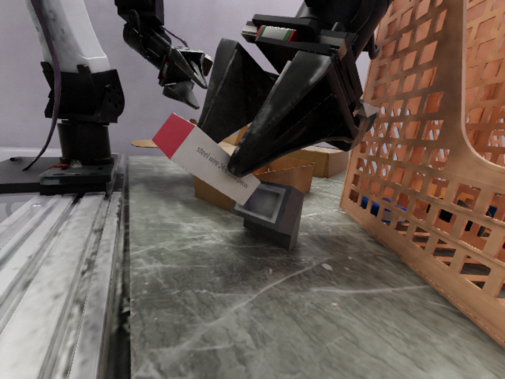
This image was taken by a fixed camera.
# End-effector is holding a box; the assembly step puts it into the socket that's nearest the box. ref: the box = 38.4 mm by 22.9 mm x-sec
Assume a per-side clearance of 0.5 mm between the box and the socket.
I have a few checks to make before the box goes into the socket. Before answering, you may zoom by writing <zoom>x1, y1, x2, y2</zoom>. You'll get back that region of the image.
<zoom>140, 80, 340, 280</zoom>
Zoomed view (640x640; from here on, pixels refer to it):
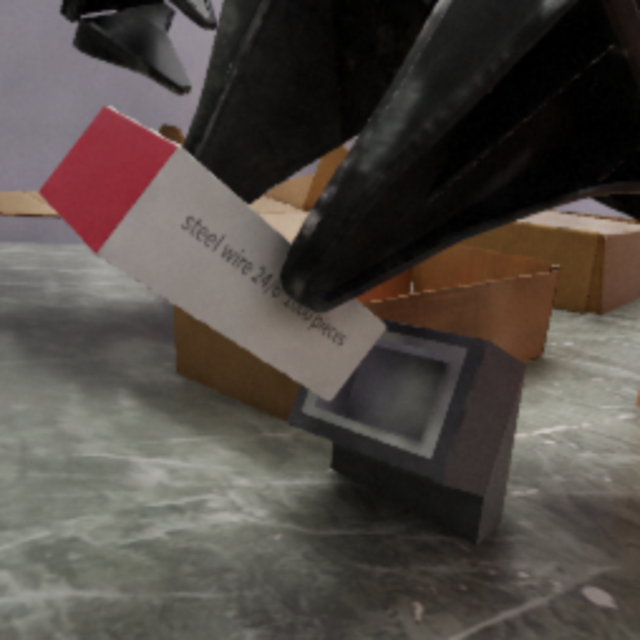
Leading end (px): (316, 331)
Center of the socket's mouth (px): (377, 382)
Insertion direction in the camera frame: [0.60, 0.30, 0.74]
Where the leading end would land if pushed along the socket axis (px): (363, 354)
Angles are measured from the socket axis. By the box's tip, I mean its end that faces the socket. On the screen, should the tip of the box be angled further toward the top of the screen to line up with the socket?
Yes
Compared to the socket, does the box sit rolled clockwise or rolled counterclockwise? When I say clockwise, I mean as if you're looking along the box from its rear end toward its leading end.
Clockwise
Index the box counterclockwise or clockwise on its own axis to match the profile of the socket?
Counterclockwise
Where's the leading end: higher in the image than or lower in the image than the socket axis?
Higher
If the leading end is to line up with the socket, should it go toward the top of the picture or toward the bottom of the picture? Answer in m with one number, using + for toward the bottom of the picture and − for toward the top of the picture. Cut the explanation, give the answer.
0.005
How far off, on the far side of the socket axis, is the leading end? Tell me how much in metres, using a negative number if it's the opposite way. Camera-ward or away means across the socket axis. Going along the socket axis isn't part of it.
0.009
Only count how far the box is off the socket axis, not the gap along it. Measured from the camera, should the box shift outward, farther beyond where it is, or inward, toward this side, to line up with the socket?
Inward
